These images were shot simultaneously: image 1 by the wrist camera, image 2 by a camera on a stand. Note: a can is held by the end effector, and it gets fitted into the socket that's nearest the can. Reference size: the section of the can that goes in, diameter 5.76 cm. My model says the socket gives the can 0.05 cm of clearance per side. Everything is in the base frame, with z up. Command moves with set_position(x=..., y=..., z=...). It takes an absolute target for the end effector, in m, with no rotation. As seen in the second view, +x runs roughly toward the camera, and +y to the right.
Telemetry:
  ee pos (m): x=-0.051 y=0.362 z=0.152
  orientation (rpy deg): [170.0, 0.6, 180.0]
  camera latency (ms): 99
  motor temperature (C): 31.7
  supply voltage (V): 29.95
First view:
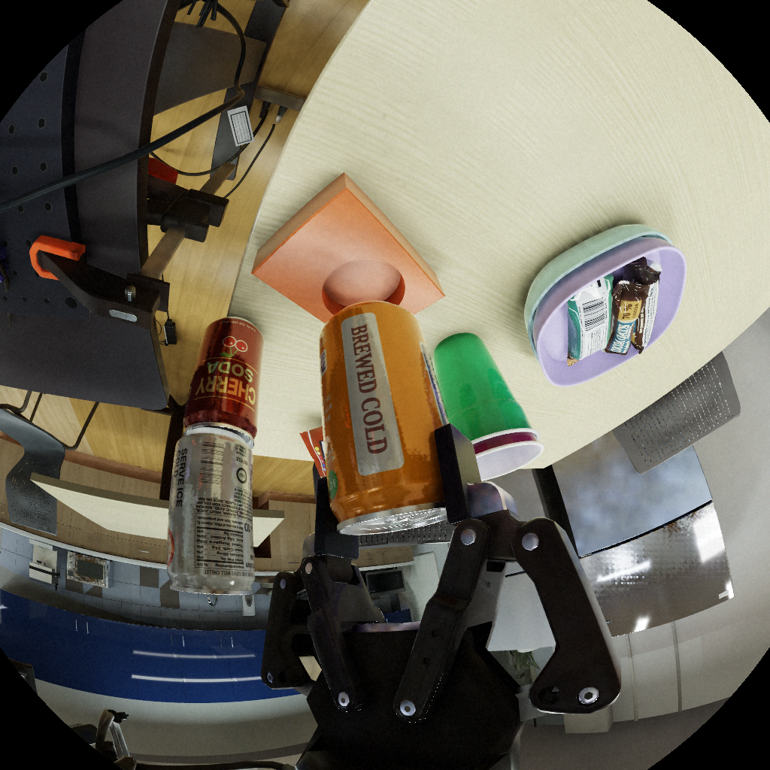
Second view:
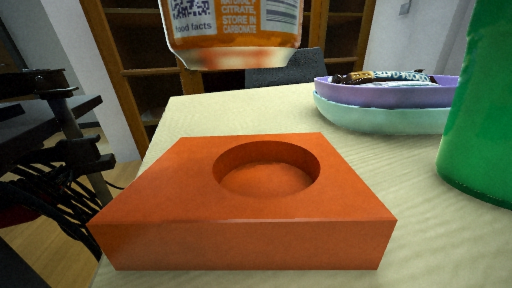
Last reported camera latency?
99 ms

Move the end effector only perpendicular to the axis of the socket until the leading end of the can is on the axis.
set_position(x=-0.044, y=0.374, z=0.152)
